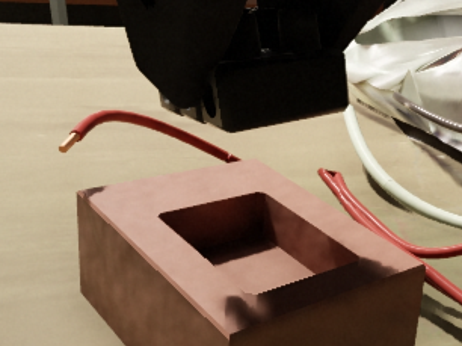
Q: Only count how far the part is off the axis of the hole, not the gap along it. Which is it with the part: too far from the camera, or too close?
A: Too close to the camera, 2.6 mm.
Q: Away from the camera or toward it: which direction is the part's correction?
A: Away from the camera.
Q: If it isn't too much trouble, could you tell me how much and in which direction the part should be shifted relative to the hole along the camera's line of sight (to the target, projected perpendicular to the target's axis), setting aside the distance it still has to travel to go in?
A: 2.6 mm away from the camera
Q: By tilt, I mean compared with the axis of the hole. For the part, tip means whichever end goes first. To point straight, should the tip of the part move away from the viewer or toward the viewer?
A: away
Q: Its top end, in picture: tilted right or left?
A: left
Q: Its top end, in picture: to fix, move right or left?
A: right
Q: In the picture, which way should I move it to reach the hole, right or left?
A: right
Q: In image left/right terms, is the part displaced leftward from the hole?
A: Yes
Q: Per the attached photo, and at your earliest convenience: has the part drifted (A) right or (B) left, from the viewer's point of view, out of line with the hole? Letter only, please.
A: B
